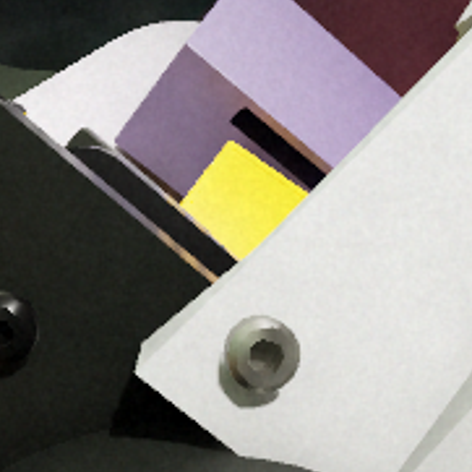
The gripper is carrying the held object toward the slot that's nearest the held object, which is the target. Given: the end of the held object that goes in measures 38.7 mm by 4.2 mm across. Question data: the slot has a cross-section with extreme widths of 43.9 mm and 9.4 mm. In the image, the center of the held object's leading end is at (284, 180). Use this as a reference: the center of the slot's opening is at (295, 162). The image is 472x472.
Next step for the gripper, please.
Swing the held object's tail end 3° to the right, pivoting on its leading end. Turn it 12° clockwise, as seen from its tail end. Then guide it straight in.
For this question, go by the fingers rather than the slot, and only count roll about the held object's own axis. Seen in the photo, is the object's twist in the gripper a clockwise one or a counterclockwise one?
It's a counterclockwise twist.
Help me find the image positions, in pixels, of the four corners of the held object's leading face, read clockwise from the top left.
(230, 137), (344, 215), (338, 222), (226, 146)
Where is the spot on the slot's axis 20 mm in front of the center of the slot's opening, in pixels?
(266, 212)
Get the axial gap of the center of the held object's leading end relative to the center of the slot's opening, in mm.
7.2 mm
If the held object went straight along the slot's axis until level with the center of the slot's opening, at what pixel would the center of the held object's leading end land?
(294, 163)
